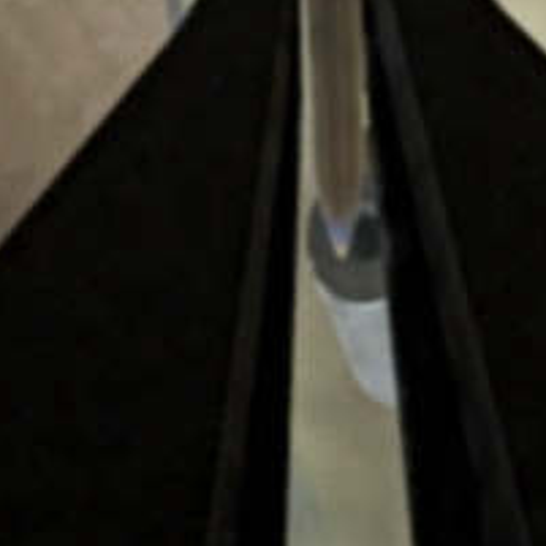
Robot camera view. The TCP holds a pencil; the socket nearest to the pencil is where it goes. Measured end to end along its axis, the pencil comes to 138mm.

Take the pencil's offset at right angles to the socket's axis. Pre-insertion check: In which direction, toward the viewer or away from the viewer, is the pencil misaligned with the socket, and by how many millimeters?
Toward the viewer, 3 mm
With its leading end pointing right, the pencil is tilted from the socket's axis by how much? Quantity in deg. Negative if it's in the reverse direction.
-10
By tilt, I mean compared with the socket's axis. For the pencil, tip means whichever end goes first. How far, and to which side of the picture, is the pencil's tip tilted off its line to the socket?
10° to the left
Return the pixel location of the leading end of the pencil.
[341, 251]
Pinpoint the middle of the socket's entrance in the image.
[363, 231]
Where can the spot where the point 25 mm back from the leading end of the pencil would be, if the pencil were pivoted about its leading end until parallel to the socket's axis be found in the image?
[308, 161]
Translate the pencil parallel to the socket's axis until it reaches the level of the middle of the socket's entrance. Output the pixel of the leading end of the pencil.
[346, 264]
